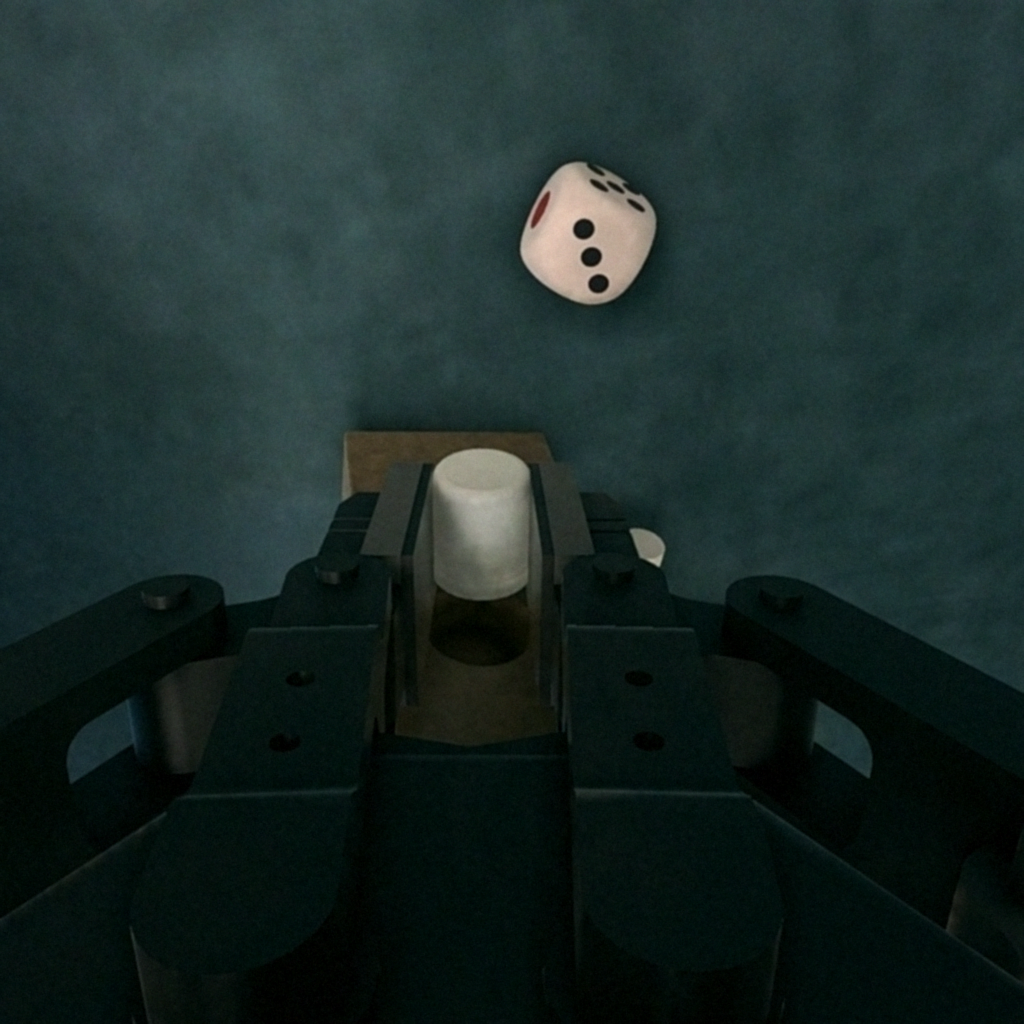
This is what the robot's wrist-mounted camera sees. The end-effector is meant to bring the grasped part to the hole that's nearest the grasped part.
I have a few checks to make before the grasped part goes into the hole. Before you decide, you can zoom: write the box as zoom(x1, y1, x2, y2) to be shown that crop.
zoom(350, 410, 700, 760)
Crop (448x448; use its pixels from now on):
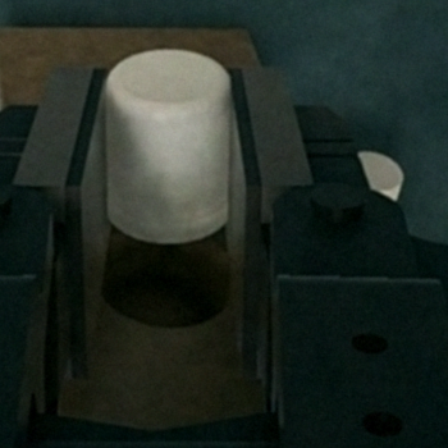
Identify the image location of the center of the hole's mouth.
(164, 273)
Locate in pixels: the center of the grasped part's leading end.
(168, 204)
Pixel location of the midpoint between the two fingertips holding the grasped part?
(167, 162)
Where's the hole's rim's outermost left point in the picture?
(93, 261)
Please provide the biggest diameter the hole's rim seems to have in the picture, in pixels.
144
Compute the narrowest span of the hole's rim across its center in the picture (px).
103
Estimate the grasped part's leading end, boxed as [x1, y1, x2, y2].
[104, 166, 232, 244]
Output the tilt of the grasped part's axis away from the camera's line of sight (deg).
53
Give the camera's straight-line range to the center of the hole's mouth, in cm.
15.8 cm
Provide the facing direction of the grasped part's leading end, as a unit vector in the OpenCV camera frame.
[-0.02, 0.83, 0.55]
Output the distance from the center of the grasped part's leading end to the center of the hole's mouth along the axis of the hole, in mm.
5.8
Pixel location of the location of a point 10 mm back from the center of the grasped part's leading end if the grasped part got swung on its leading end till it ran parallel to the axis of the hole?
(178, 143)
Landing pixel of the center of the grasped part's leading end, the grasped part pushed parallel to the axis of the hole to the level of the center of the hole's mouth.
(163, 236)
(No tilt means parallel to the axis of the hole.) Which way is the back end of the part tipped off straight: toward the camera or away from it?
The back end is tipped away from the camera.
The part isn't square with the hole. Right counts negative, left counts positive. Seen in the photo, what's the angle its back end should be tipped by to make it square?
-7°
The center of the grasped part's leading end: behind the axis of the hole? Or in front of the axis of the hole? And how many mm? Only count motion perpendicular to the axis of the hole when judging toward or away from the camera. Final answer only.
6.5 mm behind
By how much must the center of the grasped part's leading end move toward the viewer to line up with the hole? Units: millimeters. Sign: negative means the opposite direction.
+6.5
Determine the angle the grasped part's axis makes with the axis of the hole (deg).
9
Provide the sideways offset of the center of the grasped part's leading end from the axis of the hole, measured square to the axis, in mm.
6.6
